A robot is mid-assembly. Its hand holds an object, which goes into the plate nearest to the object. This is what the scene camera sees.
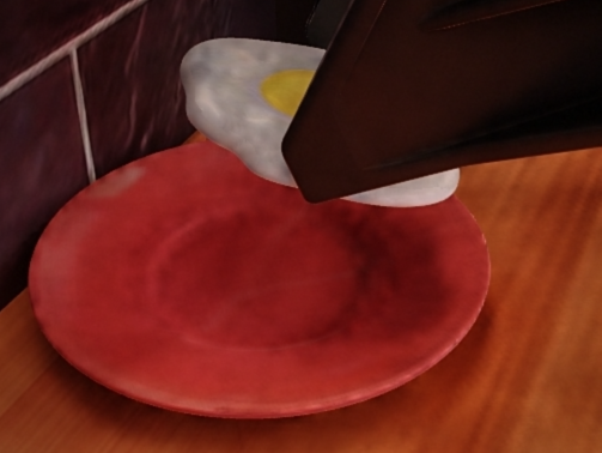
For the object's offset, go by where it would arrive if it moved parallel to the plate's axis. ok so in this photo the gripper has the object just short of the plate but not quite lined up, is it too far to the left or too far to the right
too far to the right

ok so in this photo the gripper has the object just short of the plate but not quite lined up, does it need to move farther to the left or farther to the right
farther to the left

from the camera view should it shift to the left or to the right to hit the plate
to the left

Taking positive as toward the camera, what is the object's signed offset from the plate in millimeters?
+1.4 mm

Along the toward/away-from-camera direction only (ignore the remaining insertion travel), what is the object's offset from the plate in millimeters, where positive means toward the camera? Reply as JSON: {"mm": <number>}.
{"mm": 1.4}

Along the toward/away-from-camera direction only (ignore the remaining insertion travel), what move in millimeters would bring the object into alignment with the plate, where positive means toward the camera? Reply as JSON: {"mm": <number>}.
{"mm": -1.4}

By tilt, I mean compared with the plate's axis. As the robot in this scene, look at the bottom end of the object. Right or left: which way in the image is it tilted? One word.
left

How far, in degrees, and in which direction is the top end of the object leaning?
17° to the right
